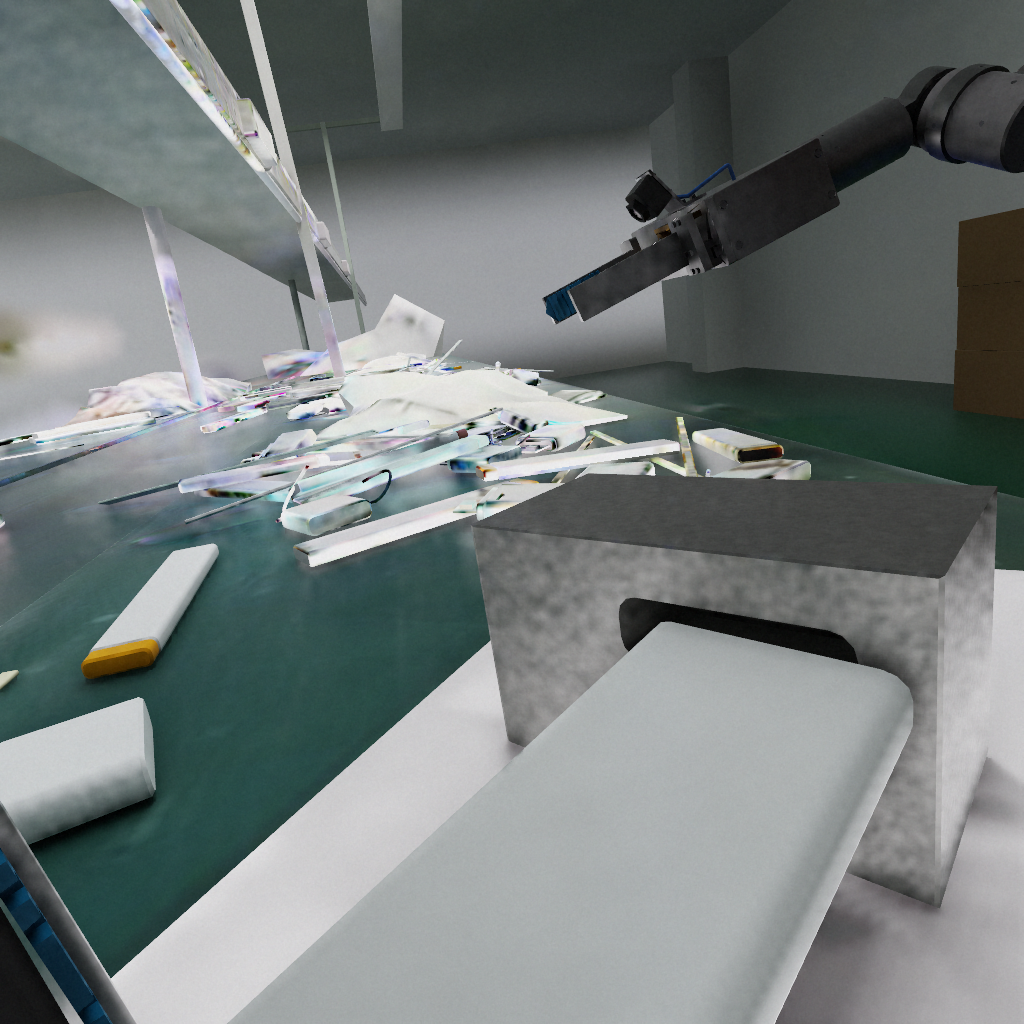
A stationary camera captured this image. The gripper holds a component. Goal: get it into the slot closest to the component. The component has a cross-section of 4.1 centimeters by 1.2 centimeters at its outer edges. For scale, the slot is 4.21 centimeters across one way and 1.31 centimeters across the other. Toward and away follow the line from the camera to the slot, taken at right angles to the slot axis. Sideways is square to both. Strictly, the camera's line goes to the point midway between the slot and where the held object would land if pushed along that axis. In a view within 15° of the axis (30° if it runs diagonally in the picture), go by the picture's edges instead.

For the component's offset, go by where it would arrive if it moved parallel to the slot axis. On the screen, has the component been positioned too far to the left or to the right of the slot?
It has been positioned too far to the right.
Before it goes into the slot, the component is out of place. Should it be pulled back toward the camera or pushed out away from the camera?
Pushed out
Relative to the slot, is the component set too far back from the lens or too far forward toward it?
Too far forward toward the lens, 4 mm.
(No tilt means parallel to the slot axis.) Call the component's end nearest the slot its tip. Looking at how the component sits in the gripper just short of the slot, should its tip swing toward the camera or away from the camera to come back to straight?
Its tip should swing 4.7° away from the camera.
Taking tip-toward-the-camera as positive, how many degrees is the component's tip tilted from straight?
4.7 degrees
